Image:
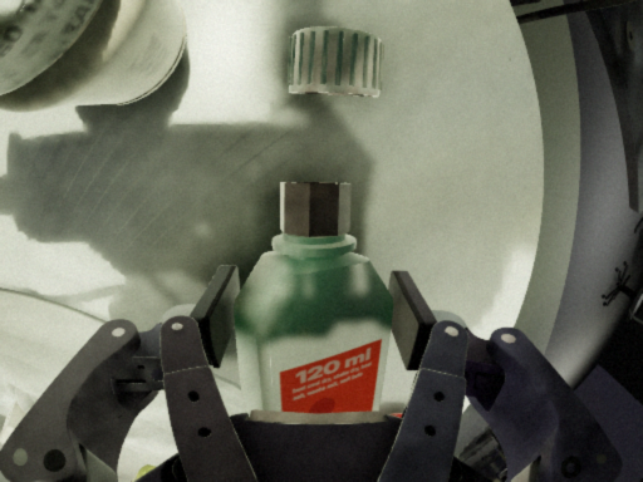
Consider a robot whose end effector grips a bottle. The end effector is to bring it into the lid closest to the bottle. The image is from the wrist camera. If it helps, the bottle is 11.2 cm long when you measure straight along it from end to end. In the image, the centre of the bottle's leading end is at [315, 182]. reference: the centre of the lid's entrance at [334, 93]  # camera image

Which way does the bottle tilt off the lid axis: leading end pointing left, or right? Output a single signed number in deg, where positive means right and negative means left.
-1
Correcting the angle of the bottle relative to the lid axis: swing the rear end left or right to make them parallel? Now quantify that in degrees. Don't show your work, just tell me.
1° left
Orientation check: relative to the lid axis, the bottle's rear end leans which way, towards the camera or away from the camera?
Towards
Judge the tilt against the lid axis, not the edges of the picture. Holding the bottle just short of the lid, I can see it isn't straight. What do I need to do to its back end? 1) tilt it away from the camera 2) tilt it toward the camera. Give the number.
1
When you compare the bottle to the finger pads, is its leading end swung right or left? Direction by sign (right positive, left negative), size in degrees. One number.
0
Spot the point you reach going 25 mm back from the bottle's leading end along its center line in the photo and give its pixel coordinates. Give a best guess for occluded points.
[313, 252]
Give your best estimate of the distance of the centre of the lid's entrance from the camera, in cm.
10.5 cm
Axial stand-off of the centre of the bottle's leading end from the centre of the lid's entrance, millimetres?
31.1 mm
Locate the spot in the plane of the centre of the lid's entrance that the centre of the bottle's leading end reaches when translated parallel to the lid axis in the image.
[319, 92]
